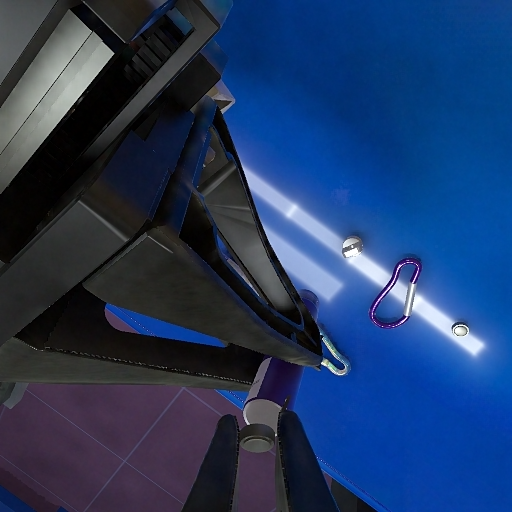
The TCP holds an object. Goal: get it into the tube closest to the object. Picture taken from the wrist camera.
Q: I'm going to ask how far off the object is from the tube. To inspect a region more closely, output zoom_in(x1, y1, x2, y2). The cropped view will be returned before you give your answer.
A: zoom_in(220, 370, 320, 470)
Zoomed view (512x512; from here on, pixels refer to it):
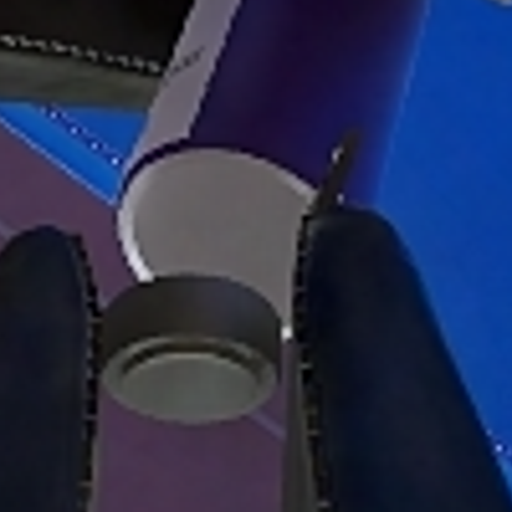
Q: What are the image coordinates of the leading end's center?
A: (191, 319)
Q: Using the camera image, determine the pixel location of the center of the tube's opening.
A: (235, 245)
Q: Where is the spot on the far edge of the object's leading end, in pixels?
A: (170, 363)
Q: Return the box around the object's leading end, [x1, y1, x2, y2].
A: [100, 270, 281, 365]
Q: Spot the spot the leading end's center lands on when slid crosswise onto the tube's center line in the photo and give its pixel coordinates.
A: (209, 319)
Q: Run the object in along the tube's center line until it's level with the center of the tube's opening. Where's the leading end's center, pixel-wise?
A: (217, 244)
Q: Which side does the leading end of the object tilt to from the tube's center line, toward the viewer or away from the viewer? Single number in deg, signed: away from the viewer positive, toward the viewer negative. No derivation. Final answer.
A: -10.3
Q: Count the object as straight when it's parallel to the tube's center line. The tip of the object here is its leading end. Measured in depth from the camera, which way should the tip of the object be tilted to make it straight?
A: Away from the camera
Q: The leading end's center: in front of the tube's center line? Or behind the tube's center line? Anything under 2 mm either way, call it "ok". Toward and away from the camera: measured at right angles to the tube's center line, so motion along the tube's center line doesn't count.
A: ok
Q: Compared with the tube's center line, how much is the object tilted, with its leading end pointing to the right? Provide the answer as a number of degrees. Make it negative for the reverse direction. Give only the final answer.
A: -17.7
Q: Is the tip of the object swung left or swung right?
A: It's swung left.
